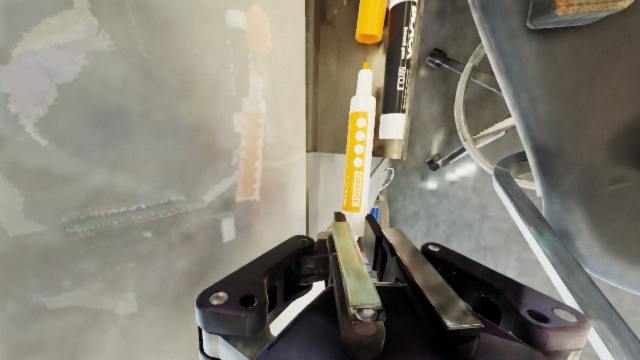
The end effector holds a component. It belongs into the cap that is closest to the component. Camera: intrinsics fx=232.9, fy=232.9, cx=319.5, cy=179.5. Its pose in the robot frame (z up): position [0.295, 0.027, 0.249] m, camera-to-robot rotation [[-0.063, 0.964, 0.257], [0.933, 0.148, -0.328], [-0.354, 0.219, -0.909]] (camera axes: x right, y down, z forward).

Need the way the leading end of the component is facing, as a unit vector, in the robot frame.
[-0.96, -0.07, -0.27]

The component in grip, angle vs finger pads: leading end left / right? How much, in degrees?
Right, 2°

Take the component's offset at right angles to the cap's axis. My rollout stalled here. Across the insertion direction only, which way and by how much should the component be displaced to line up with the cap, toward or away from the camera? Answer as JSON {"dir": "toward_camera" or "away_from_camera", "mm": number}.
{"dir": "away_from_camera", "mm": 4.8}

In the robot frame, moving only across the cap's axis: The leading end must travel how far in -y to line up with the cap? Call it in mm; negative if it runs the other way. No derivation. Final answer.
2.0

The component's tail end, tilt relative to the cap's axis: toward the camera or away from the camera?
Toward

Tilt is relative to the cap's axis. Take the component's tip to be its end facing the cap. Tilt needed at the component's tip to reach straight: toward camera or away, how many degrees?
Toward, 13°

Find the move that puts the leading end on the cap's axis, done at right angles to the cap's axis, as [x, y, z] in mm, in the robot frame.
[0.2, -2.0, -4.5]

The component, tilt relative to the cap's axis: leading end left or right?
Left

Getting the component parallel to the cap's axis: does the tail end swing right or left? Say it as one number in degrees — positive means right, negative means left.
-3

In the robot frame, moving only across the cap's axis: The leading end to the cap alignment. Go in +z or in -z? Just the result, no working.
-z

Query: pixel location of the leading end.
(366, 62)

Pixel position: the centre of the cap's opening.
(368, 38)

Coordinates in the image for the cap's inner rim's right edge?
(378, 39)

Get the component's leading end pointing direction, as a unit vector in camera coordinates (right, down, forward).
[0.09, -1.00, 0.02]

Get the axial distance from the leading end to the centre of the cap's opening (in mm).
16.6 mm

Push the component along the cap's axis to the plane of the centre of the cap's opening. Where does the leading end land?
(370, 36)

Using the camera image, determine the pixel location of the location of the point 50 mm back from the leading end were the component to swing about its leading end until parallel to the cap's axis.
(356, 136)
